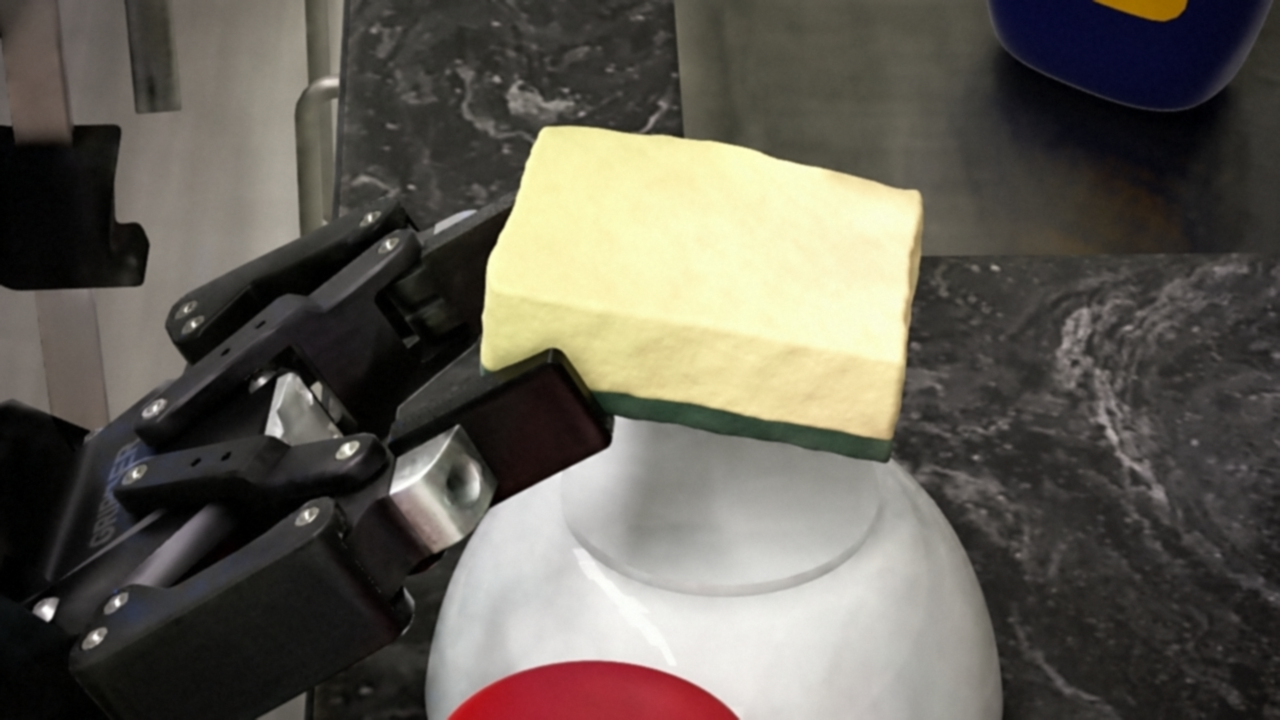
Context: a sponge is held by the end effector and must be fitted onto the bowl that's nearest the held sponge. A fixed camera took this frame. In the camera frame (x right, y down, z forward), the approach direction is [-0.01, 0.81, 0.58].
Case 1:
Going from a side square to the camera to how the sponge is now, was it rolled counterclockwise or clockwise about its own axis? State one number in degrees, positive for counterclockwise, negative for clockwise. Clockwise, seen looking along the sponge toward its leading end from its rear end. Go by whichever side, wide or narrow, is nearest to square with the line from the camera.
-2
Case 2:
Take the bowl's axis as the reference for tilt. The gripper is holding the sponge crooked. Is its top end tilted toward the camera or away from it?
away
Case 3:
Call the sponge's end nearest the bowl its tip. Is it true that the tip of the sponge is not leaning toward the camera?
No
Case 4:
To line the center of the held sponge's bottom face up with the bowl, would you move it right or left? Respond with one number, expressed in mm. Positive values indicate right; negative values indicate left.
+4.4
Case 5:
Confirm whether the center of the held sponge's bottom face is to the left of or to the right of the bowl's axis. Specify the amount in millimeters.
Left, 4.4 mm
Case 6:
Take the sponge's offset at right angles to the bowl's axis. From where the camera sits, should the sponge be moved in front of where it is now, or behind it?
behind
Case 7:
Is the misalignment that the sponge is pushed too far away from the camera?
No
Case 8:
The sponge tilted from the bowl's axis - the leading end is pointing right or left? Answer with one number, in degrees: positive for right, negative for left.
-7
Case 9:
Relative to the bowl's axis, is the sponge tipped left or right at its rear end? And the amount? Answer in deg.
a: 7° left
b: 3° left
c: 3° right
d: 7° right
d
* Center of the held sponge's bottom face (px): [701, 336]
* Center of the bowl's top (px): [719, 486]
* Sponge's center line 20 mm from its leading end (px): [715, 247]
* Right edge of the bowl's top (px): [881, 490]
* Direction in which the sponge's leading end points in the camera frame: [-0.13, 0.84, 0.52]
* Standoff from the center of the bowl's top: 38.1 mm
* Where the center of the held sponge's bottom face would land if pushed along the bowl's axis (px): [697, 493]
